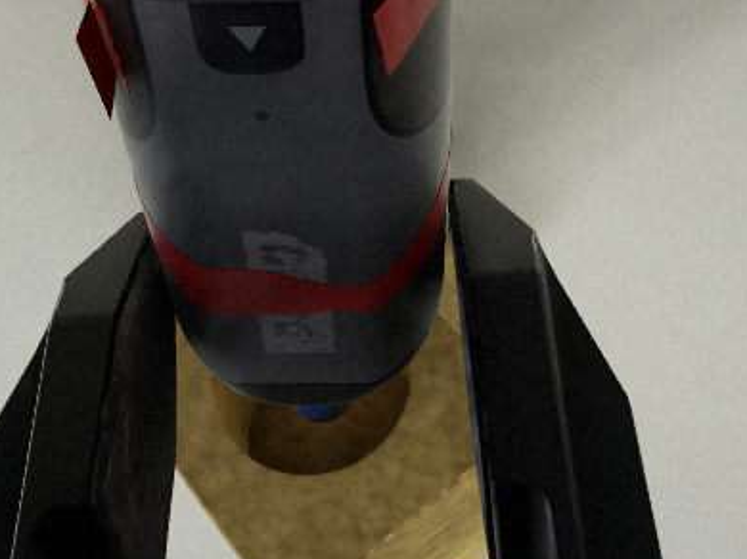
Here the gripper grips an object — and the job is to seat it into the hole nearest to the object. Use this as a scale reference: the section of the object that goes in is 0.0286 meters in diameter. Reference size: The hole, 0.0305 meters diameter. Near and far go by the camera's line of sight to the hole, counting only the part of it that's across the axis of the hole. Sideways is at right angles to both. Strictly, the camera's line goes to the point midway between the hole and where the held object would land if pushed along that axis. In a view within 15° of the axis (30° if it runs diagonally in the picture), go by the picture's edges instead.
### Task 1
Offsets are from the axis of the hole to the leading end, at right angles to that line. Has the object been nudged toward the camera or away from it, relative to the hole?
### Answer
Toward it
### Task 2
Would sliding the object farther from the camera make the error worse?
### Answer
No
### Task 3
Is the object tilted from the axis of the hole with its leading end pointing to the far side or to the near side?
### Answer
near side
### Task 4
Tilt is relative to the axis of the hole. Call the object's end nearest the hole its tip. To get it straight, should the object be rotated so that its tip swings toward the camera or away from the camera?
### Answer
Away from the camera
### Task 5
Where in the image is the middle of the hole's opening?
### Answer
(309, 376)
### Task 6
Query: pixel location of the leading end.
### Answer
(321, 391)
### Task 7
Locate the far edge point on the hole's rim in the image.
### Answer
(271, 294)
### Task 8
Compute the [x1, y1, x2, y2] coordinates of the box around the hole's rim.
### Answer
[211, 285, 410, 475]
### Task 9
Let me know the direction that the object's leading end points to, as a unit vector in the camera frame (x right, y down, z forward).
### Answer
[0.05, 0.58, 0.82]
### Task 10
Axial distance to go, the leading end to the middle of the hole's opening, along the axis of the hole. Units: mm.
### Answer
1.7 mm
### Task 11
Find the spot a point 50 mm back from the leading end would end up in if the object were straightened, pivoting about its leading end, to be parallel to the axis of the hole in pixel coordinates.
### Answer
(251, 242)
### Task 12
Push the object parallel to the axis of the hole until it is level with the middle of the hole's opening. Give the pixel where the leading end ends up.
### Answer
(322, 395)
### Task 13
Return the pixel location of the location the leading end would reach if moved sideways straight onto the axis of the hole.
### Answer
(308, 372)
